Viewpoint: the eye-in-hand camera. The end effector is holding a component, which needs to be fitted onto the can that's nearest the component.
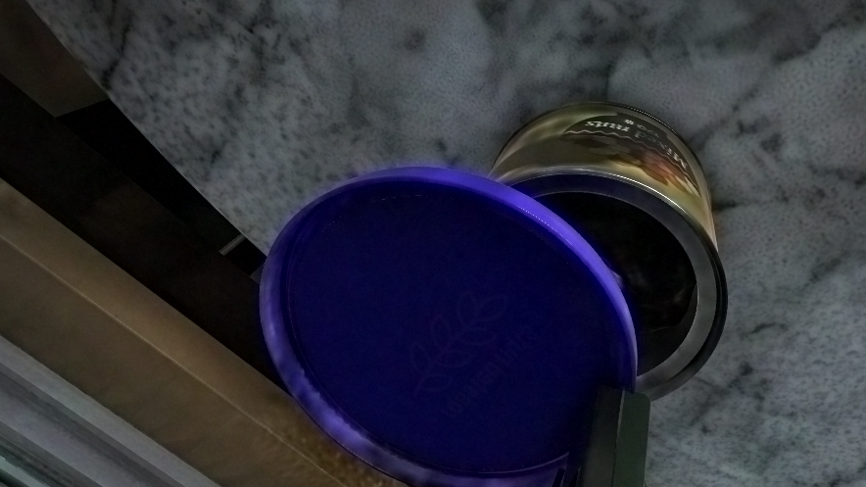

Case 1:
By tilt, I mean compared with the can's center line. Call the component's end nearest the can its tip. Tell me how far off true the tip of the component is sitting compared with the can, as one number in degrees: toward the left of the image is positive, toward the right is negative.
-5°

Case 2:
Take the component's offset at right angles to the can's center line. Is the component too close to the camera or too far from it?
Too close

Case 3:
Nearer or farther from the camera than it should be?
nearer

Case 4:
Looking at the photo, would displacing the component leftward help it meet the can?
No

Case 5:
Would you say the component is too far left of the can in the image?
Yes

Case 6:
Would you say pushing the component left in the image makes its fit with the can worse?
Yes
